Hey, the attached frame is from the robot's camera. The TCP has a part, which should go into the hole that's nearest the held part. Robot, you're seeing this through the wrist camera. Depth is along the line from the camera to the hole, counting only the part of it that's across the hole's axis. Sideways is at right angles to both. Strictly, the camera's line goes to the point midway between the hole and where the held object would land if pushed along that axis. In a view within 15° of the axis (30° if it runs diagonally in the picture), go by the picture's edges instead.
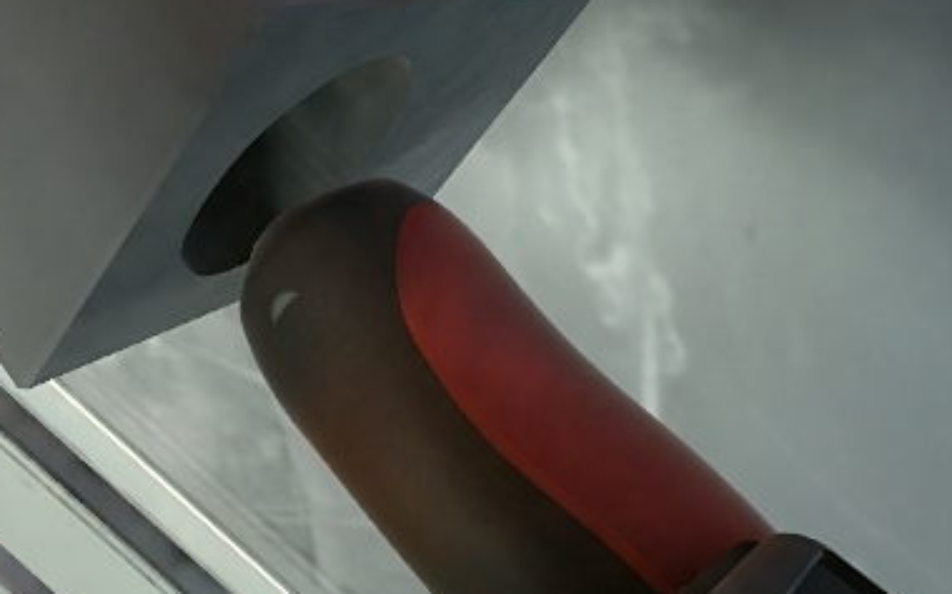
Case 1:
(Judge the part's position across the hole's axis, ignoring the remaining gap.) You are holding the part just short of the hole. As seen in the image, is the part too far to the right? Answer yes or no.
No
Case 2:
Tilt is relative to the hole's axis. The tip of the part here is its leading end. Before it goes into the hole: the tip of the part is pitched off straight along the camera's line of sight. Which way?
Toward the lens
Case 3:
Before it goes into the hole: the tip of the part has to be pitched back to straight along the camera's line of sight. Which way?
Away from the lens
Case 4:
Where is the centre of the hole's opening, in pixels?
(301,170)
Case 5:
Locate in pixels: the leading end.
(290,223)
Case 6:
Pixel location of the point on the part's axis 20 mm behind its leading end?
(470,421)
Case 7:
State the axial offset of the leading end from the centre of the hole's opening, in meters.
0.003 m
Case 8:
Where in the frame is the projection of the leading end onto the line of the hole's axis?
(322,192)
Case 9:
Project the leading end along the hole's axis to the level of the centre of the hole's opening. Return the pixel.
(269,199)
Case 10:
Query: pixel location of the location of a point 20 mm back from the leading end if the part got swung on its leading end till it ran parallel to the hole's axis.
(469,421)
